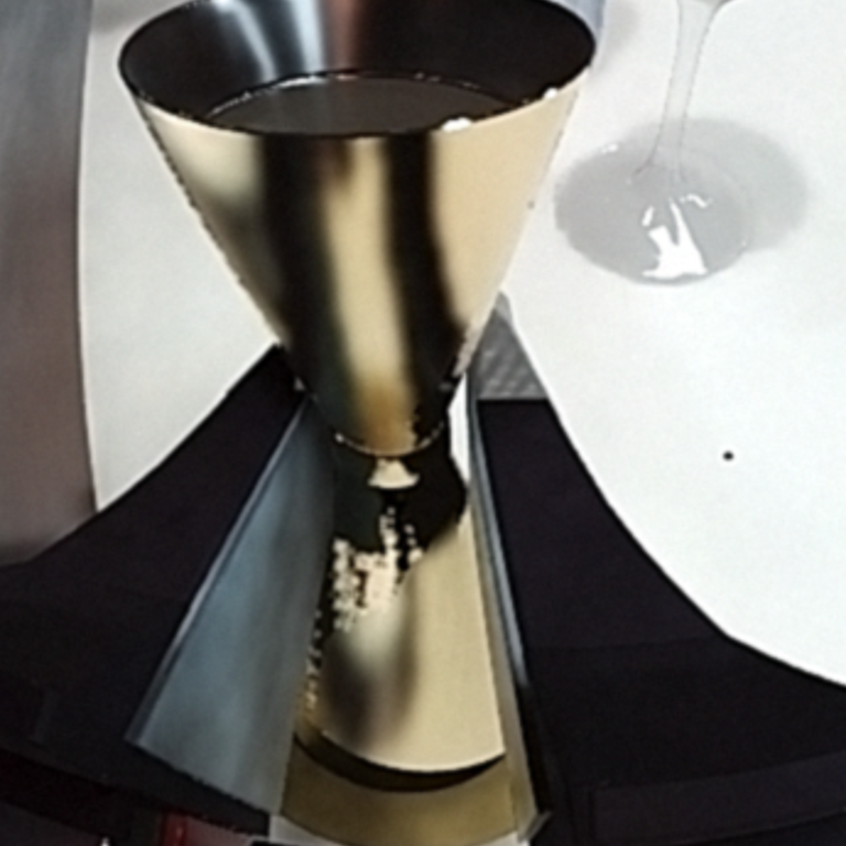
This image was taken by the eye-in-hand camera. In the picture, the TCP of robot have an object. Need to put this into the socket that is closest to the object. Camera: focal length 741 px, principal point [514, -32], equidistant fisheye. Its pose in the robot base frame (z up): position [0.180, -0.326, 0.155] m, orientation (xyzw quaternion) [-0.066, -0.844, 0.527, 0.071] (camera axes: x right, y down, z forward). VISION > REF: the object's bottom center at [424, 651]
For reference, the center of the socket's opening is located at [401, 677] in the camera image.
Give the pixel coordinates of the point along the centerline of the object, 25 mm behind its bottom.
[414, 595]
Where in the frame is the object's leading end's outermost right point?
[567, 652]
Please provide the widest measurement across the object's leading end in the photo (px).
283 px
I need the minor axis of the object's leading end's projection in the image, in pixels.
224 px
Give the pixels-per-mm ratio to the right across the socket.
5.0
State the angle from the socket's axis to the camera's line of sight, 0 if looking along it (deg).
10°
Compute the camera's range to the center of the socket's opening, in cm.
17.3 cm
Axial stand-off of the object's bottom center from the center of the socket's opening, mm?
Can't tell exactly from nearly end-on: roughly 10 to 28 mm. A look from the side would settle it.
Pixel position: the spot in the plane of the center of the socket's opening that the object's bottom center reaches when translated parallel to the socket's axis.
[428, 664]
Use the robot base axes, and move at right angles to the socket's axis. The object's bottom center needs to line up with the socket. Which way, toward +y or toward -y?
+y
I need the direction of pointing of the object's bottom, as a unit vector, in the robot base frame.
[0.01, 0.22, -0.98]
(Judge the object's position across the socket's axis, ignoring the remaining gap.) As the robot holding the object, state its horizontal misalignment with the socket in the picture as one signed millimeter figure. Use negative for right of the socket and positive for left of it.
-5.2 mm
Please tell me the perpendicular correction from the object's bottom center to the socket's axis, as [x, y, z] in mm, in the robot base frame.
[5.8, 2.7, 0.0]
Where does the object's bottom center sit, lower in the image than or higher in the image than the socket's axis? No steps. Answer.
higher
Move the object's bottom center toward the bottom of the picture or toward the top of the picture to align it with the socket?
down
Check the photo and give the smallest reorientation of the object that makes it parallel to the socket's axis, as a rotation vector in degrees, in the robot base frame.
[-13, 0, 0]
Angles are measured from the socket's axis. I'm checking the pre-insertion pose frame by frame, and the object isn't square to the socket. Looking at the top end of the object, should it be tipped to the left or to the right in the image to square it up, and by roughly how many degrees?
To the right, about 2°
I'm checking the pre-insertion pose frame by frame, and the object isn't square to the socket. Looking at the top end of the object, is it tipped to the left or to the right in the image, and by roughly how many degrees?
To the left, about 2°
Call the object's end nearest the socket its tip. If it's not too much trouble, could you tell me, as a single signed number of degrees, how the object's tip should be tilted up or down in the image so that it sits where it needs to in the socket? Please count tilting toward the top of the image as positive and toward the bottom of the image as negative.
+12°
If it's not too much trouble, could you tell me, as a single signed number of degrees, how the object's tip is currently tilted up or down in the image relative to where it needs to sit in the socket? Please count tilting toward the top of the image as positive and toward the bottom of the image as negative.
-12°
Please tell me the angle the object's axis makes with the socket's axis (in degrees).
13°
